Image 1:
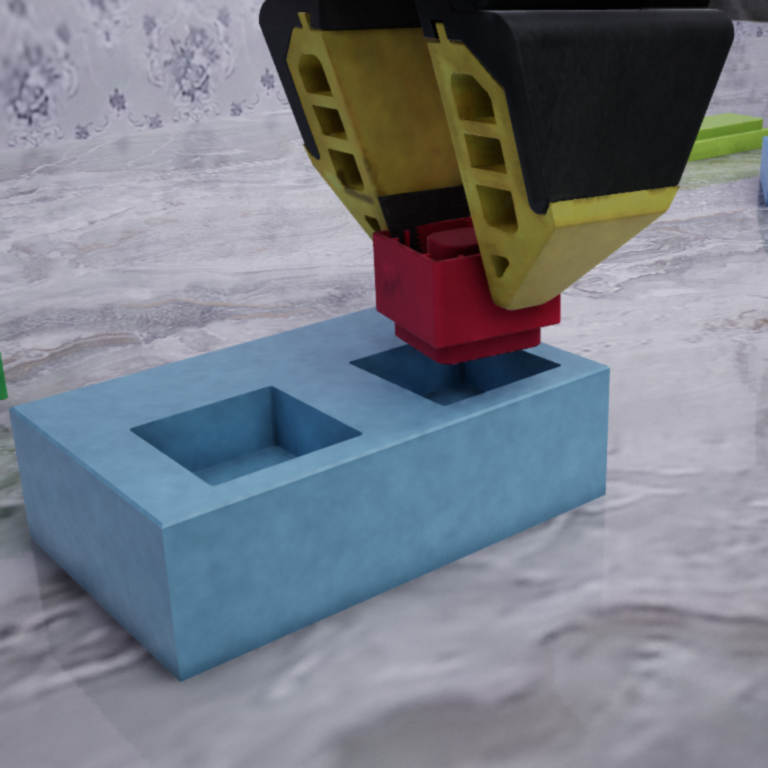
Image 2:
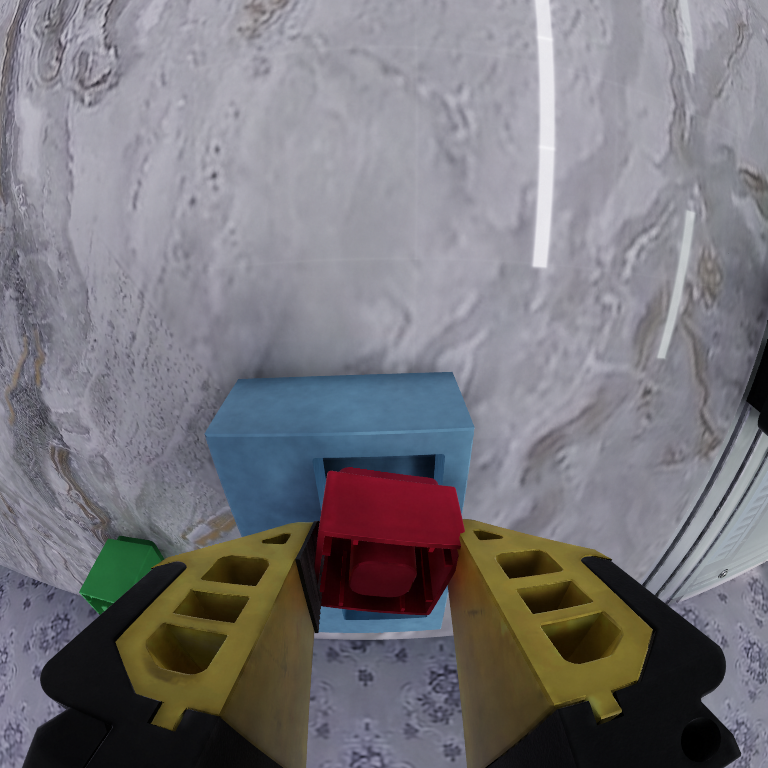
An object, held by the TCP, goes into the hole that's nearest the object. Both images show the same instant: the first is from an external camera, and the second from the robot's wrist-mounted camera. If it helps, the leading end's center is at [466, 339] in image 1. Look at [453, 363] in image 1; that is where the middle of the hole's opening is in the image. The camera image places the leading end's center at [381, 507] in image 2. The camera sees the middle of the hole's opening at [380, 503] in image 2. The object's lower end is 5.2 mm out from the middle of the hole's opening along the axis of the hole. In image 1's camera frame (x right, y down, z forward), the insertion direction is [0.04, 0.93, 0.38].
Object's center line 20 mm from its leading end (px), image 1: [464, 255]
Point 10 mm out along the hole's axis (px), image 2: [381, 529]
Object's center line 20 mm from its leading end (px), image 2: [381, 566]
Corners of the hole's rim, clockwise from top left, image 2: [311, 458], [445, 453], [436, 538], [327, 541]
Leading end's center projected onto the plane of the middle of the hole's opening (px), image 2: [381, 494]
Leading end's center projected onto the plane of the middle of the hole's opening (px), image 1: [466, 360]

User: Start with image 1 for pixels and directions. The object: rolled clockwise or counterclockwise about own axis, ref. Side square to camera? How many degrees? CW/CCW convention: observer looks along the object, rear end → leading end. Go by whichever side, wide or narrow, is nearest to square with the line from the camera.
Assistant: Counterclockwise, 28 degrees

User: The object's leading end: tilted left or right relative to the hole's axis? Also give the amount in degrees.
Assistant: Right, 1 degree

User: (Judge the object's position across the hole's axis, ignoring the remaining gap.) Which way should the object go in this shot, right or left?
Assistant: It should go left.

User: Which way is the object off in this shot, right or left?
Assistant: It's off to the right.

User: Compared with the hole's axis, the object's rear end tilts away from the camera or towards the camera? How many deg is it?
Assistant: Away, 1 degree

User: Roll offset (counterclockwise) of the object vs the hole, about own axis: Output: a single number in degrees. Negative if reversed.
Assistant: -12

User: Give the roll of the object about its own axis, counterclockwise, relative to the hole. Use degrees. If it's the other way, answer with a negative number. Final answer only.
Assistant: -12

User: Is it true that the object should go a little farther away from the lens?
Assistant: No

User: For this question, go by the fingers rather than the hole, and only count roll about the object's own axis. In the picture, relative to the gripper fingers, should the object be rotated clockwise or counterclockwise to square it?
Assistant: It should be rotated counterclockwise.

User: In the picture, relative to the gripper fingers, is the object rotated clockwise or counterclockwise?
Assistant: It's rotated clockwise.
